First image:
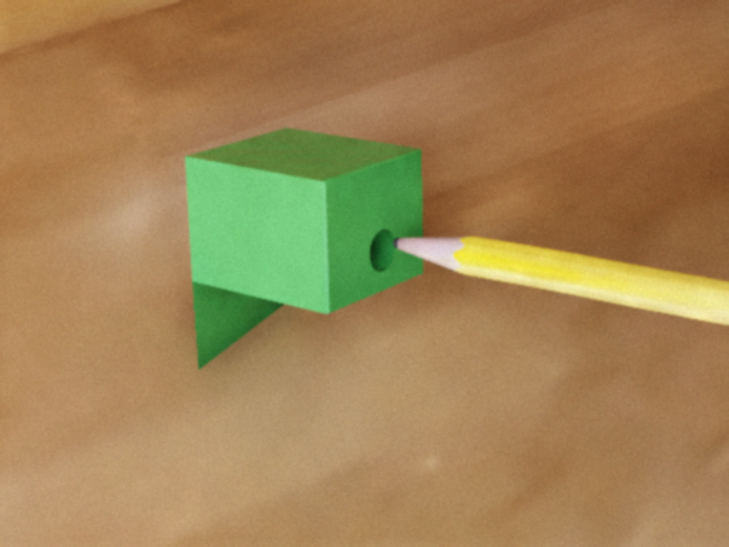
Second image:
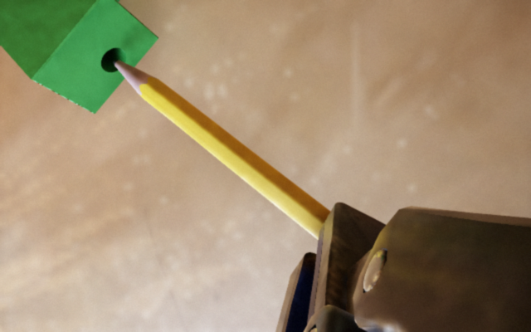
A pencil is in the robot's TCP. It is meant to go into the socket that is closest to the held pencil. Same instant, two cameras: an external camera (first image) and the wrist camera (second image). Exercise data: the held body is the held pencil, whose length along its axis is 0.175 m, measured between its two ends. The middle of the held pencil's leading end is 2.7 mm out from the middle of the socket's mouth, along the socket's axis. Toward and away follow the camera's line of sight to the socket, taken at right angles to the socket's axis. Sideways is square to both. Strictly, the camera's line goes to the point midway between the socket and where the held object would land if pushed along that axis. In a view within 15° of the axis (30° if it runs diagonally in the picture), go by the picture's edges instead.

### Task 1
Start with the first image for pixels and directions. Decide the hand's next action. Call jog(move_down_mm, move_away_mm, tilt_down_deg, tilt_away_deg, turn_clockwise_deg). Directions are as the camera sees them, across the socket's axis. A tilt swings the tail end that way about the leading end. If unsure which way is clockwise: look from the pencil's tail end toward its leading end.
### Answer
jog(2.0, 0.5, 1, -4, 0)
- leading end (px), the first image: (394, 242)
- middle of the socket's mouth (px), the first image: (382, 250)
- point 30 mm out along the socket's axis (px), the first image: (509, 276)
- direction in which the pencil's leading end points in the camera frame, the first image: [-0.83, -0.17, 0.54]
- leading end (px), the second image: (115, 61)
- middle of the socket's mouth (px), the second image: (113, 60)
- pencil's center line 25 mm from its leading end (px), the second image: (170, 104)
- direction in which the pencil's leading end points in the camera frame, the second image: [-0.71, -0.55, 0.44]
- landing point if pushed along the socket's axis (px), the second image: (110, 56)
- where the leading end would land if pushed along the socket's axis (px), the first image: (383, 240)
